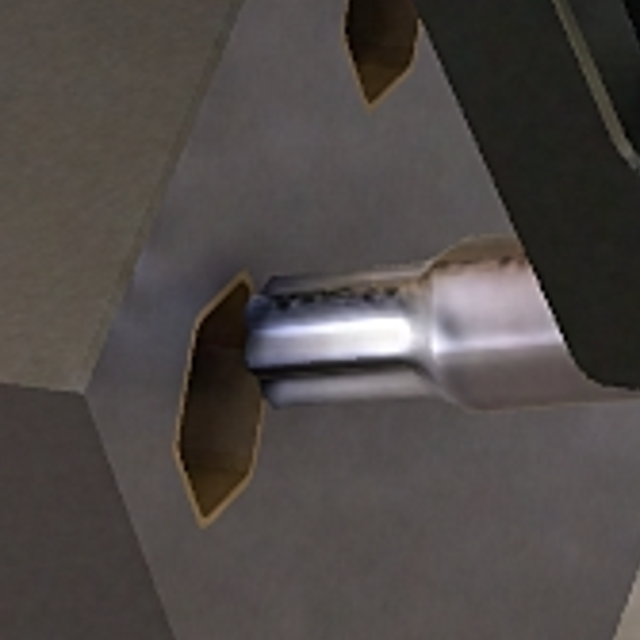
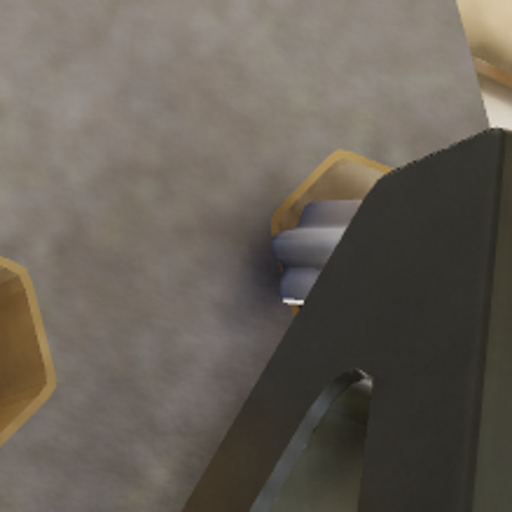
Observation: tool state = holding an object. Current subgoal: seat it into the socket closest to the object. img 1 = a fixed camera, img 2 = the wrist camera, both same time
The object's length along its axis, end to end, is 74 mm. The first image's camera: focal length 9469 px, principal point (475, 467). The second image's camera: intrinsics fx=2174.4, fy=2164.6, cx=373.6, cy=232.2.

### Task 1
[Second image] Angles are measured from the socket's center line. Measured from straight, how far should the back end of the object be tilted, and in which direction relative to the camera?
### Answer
7°, away from the camera
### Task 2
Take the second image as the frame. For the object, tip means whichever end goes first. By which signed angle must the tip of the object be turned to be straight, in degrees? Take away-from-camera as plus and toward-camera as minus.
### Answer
-7°
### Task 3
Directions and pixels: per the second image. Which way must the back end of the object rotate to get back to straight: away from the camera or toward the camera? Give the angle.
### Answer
Away from the camera, 7°
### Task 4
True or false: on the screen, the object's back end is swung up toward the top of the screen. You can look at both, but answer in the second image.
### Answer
False
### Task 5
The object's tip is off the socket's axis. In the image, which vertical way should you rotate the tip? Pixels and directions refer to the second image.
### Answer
Down
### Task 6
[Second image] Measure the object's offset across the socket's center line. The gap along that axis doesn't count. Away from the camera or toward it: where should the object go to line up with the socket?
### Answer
Away from it
